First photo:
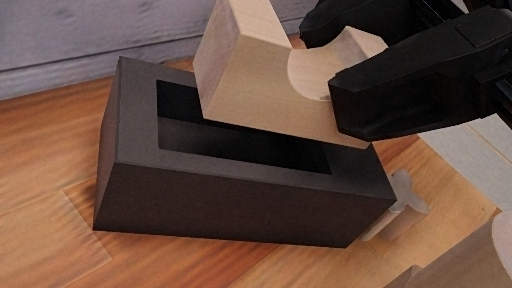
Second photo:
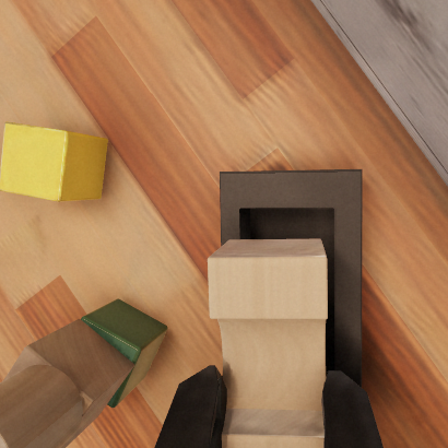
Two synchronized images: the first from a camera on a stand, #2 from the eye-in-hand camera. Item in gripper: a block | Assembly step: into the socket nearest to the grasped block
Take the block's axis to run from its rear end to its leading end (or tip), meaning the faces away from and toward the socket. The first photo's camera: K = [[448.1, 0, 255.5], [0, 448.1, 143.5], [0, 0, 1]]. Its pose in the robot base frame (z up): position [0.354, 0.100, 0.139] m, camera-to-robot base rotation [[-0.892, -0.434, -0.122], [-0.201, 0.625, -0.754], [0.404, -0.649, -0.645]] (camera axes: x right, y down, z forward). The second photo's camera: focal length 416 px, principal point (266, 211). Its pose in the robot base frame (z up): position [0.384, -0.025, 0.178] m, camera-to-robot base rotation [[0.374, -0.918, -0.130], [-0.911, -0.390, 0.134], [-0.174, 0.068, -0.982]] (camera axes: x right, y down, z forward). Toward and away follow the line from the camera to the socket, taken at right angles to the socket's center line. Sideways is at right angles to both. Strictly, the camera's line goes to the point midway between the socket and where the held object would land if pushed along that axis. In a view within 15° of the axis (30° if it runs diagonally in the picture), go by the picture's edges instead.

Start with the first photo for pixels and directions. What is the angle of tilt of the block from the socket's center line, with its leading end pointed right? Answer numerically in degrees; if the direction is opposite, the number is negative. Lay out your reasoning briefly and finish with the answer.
Leading end at (280, 107)
20 mm back along its center line: (307, 59)
If it were straight, that would be at (308, 63)
The difference has a component of 2.2 px left
At about 3.17 px/mm, that's 2.2 / 3.17 = 0.7 mm
Its rear end leans asin(0.7 / 20) = 2° that way, so its leading end points right
Answer: +2
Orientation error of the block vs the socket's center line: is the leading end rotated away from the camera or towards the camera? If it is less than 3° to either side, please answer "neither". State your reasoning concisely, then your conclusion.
If it were straight, the block would be seen about 55° from end-on
It's seen about 60° from end-on
Its rear end leans 60 - 55 = 5° away from the camera, so its leading end points towards the camera
Answer: towards
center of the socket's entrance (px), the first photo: (245, 127)
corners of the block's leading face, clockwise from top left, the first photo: (191, 63), (337, 99), (365, 150), (202, 119)
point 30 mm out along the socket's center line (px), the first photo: (282, 63)
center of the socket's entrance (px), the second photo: (286, 300)
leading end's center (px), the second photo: (276, 333)
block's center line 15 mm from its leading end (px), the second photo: (273, 353)
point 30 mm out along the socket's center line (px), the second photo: (273, 330)
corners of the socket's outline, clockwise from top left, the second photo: (239, 208), (334, 207), (334, 393), (242, 386)
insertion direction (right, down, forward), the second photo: [0.17, -0.07, 0.98]
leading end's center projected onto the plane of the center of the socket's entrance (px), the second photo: (282, 319)
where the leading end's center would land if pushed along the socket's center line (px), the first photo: (263, 134)
